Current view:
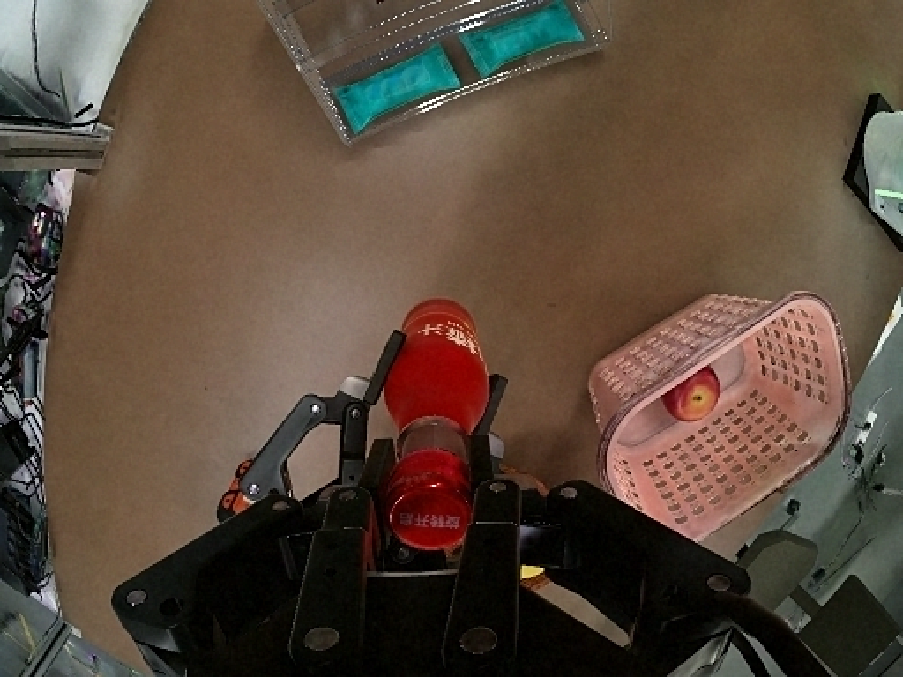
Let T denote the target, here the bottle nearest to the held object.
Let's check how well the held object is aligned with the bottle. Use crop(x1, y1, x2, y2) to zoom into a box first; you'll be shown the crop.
crop(330, 400, 510, 580)
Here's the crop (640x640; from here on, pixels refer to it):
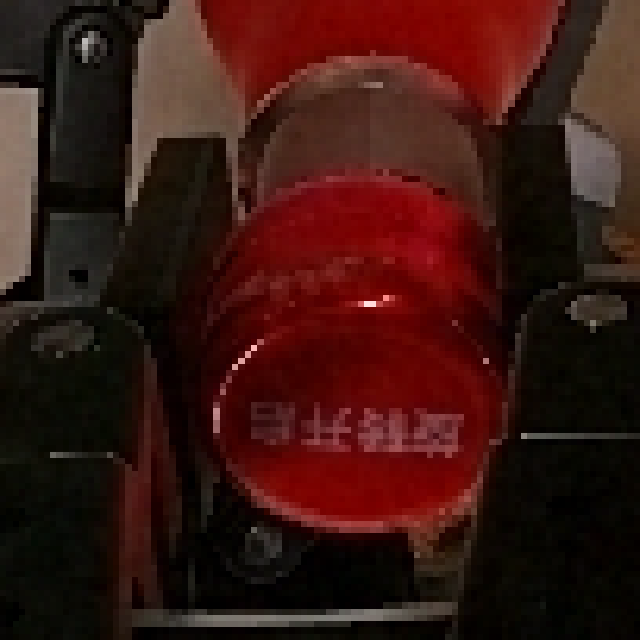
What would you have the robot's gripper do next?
Shift the held object 1.7 mm away from the camera. Then slide it straight on.
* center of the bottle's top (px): (367, 271)
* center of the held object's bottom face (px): (361, 299)
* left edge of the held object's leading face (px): (210, 291)
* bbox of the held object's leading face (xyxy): [210, 170, 513, 415]
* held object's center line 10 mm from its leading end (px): (358, 363)
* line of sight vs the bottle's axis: 34 degrees
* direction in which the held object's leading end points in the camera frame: [-0.01, -0.29, 0.96]
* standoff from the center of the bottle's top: 7.2 mm
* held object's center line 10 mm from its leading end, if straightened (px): (359, 363)
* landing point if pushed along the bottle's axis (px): (362, 256)
